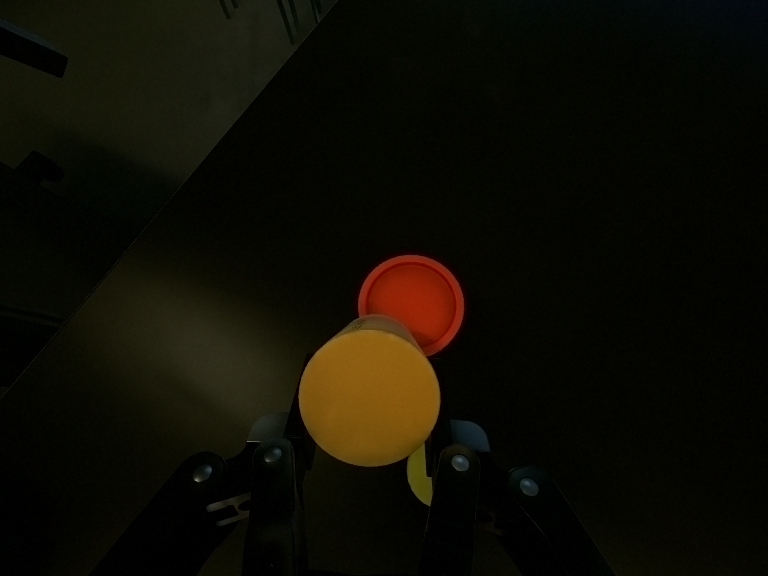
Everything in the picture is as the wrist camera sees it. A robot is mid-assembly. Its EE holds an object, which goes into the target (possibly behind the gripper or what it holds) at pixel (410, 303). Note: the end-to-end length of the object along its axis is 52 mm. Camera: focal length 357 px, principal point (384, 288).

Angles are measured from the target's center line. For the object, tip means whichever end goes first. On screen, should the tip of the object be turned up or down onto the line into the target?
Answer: down
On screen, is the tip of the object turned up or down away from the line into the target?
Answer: up
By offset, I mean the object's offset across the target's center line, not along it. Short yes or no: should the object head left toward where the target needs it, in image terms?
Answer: No
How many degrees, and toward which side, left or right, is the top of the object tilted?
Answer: 2 degrees, right
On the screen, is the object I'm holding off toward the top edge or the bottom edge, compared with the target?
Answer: bottom
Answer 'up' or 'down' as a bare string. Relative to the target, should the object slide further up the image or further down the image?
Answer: up
